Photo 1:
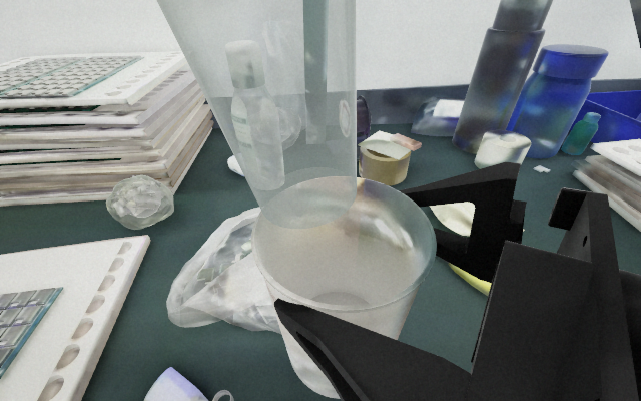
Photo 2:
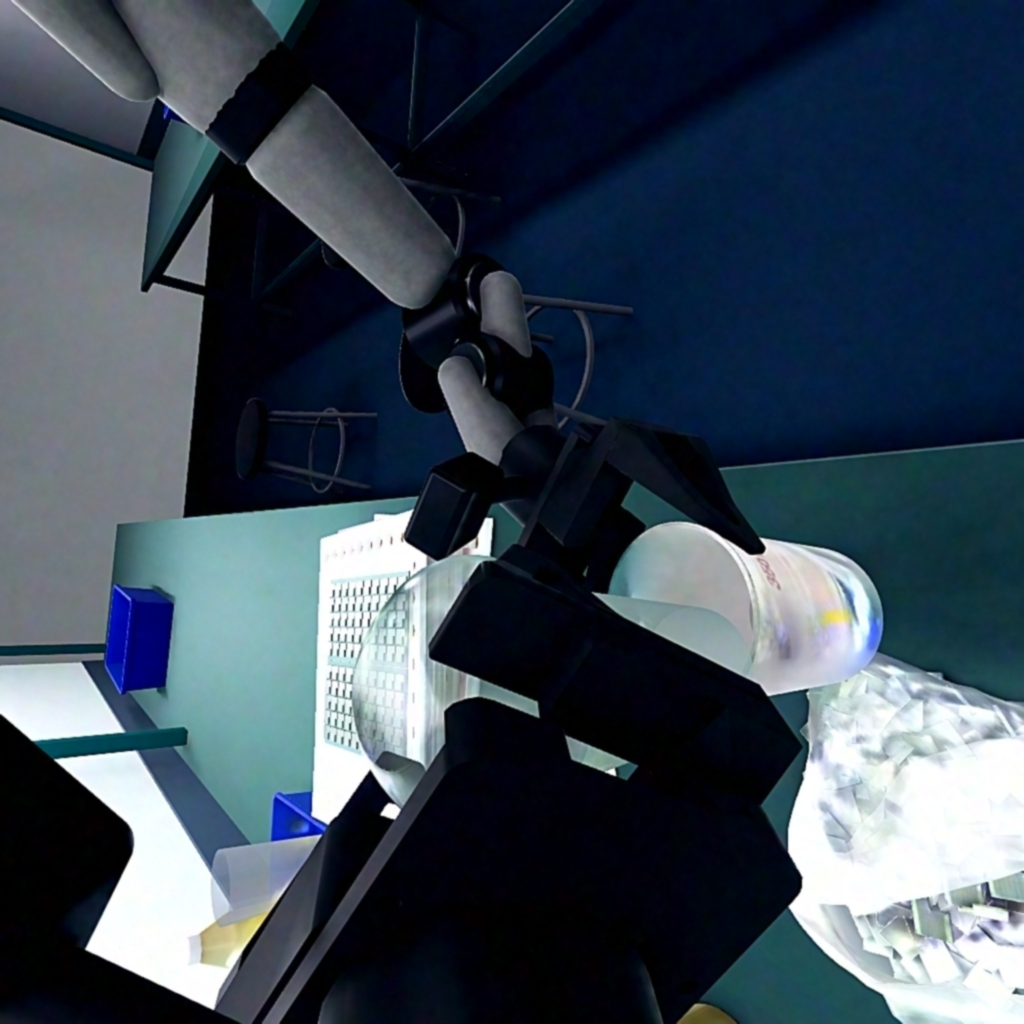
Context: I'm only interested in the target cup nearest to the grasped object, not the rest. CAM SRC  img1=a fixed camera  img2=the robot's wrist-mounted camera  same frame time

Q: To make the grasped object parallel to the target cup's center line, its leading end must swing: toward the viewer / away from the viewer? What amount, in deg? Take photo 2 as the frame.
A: Toward, 7°
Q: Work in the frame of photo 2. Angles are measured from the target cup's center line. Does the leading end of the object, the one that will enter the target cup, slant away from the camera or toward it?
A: away
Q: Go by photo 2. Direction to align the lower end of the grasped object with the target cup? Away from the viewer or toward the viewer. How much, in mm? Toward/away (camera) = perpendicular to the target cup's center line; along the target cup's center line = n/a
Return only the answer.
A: Away, 14.0 mm
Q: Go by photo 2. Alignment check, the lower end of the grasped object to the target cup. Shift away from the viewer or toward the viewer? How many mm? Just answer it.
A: Away, 14.0 mm
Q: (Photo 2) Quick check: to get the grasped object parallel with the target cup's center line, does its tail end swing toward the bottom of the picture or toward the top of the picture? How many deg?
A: Up, 1°
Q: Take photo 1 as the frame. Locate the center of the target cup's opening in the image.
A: [342, 225]
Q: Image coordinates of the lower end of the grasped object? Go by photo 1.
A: [308, 194]
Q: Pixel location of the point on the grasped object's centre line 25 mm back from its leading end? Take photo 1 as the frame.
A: [298, 153]
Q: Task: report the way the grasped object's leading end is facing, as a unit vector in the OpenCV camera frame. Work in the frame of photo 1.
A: [0.16, 0.76, 0.63]
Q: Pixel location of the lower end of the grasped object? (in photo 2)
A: [696, 667]
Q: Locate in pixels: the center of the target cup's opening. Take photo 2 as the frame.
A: [673, 615]
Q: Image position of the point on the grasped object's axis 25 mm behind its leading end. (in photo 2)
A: [664, 670]
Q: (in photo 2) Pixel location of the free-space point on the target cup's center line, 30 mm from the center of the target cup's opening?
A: [628, 616]
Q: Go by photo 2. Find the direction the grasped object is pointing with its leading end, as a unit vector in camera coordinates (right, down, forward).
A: [0.71, 0.10, 0.69]
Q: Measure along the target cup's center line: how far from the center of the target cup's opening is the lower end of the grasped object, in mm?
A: 4.3 mm
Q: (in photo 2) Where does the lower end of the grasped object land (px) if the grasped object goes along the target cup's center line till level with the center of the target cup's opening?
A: [702, 666]
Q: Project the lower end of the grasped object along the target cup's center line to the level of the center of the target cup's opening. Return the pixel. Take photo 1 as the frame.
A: [308, 200]
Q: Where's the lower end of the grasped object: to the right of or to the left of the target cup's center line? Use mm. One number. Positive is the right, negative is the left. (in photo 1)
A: -16.9
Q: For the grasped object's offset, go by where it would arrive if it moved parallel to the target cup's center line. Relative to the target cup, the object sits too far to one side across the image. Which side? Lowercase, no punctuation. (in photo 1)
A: left
